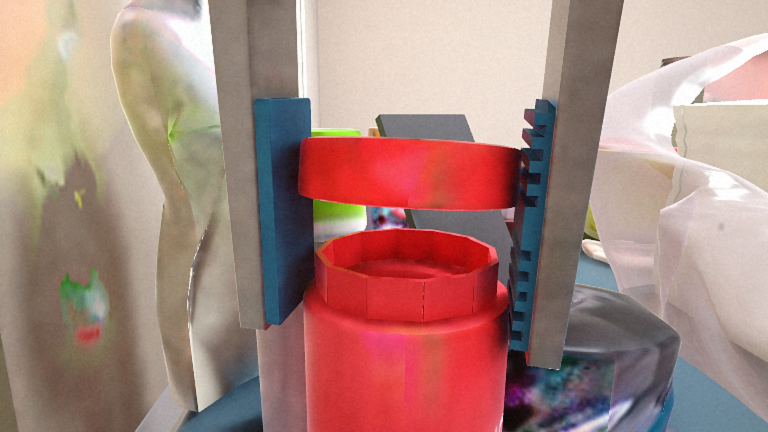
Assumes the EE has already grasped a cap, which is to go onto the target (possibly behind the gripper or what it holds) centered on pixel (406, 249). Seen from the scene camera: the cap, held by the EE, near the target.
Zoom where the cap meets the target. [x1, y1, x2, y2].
[220, 100, 550, 430]
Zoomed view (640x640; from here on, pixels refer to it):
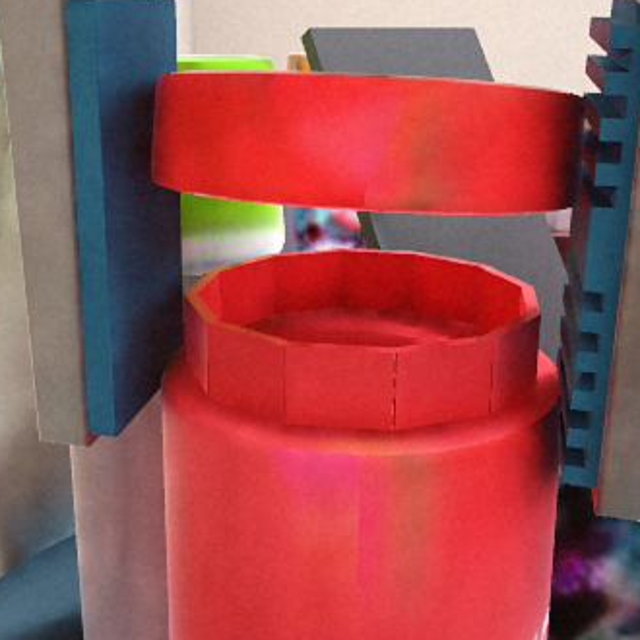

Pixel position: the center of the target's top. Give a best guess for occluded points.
[362, 290]

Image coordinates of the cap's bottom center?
[362, 192]

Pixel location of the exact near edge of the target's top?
[361, 352]

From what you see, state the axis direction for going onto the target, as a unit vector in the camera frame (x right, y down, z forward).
[-0.01, 0.98, 0.21]

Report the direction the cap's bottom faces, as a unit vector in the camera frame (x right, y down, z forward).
[-0.05, 0.99, 0.11]

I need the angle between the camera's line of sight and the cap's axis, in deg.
86°

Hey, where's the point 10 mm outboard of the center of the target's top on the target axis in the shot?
[363, 207]

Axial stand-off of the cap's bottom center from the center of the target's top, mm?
12.0 mm

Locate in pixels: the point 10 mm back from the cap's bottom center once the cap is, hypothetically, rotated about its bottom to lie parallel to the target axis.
[364, 104]

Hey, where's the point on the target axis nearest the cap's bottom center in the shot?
[363, 190]

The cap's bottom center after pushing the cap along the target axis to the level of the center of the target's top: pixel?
[360, 294]

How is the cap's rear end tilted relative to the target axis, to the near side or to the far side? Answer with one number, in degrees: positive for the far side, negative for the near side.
6

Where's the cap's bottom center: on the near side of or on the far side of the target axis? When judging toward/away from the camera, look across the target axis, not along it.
near side

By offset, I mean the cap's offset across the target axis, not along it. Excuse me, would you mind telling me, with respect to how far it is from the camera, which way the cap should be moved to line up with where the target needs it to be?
Farther from the camera

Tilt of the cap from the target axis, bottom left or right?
left

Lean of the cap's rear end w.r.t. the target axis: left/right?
right
